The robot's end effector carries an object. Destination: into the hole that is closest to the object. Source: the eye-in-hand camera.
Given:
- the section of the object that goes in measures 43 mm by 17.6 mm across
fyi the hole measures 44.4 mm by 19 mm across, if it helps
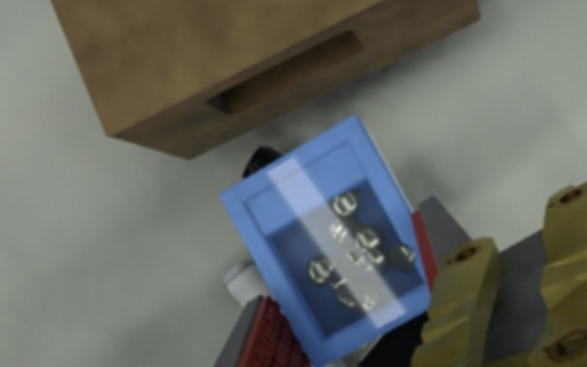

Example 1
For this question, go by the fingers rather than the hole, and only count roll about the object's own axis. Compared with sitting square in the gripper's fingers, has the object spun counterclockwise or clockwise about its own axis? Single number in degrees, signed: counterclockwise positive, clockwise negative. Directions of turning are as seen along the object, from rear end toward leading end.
-1
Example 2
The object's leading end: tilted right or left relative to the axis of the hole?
left
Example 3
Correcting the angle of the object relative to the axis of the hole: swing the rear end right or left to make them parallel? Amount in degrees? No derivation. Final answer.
left, 6°
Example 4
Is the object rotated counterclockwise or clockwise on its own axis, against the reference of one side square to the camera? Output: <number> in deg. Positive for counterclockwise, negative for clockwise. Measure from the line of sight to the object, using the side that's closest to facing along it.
9
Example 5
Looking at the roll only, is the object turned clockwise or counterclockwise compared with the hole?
clockwise
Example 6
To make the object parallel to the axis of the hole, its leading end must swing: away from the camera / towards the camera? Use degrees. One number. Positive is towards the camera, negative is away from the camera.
0
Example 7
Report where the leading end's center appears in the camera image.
(293, 158)
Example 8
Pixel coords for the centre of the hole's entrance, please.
(286, 74)
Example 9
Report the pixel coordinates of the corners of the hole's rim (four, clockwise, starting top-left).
(201, 101), (350, 27), (366, 49), (230, 116)
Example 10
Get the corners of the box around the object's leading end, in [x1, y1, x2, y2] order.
[216, 111, 366, 199]
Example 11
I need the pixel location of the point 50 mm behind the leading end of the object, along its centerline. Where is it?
(381, 318)
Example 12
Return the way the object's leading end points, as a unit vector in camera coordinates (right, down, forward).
[-0.48, -0.88, 0.02]
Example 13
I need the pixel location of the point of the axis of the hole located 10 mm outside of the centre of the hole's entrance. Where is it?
(300, 108)
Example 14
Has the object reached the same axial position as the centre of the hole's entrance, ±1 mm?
no
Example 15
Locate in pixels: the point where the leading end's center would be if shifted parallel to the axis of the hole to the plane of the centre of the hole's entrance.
(262, 84)
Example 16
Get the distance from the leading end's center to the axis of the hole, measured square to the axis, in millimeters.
7.0 mm
